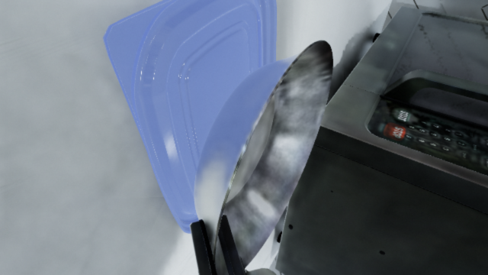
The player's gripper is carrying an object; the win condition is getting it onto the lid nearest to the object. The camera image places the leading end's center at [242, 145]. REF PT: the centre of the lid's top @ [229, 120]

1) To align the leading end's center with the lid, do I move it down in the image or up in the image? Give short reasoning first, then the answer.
Leading end at [242, 145], lid at [229, 120]
Gap along the axis ≈ 15.0 mm
Pushed straight on, it lands at [222, 136]
Its miss has a component of 17.3 px down in the image
Scale that way ≈ 1.61 px/mm
Offset = 17.3 / 1.61 = 10.7 mm
Answer: Up
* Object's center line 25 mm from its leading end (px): [280, 161]
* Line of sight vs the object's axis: 68°
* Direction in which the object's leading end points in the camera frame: [-0.85, -0.36, 0.38]
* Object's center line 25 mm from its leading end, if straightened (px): [280, 161]
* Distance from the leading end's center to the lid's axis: 10.8 mm
